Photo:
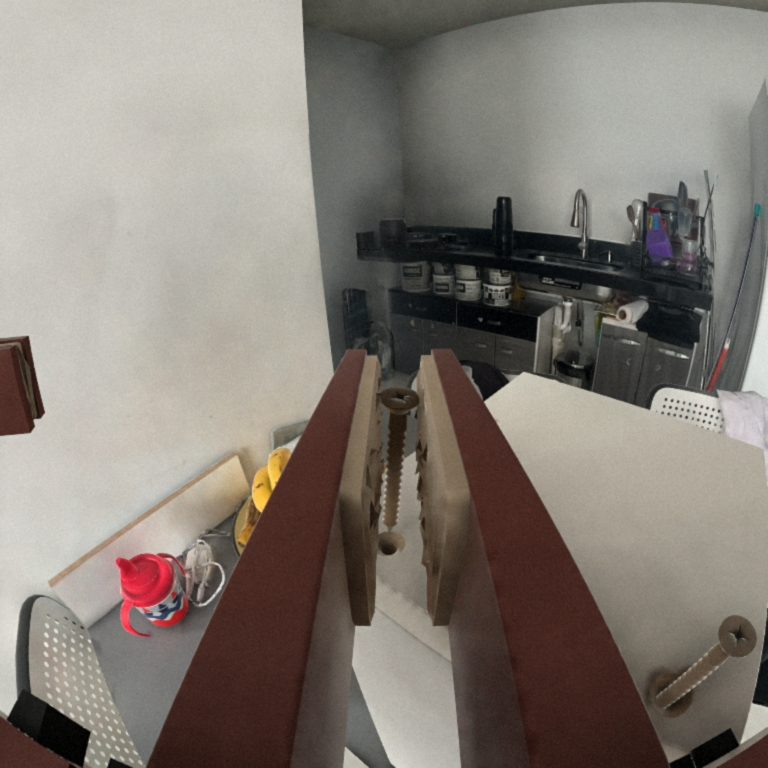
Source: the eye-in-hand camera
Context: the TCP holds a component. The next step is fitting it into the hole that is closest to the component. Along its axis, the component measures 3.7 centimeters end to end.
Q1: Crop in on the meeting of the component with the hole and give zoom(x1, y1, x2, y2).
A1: zoom(270, 410, 460, 600)
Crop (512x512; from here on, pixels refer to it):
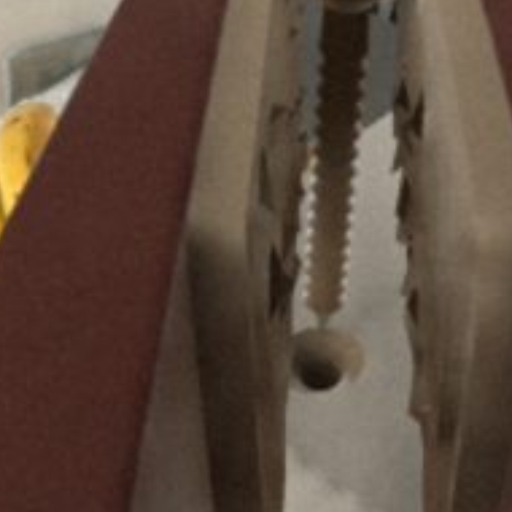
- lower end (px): (320, 335)
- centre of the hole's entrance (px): (319, 359)
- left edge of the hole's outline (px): (280, 363)
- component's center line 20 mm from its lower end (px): (335, 159)
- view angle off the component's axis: 40°
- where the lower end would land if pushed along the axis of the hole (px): (321, 344)
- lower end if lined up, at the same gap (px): (318, 351)
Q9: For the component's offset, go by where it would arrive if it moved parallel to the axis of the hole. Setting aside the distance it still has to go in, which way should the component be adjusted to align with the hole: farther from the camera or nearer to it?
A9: Nearer
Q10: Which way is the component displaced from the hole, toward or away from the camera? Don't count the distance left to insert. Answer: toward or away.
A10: away
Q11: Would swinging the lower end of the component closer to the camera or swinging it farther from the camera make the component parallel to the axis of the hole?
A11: closer
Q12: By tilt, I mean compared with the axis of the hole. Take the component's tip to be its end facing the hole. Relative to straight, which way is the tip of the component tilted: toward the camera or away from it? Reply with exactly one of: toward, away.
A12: away
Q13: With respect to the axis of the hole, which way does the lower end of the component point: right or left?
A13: left
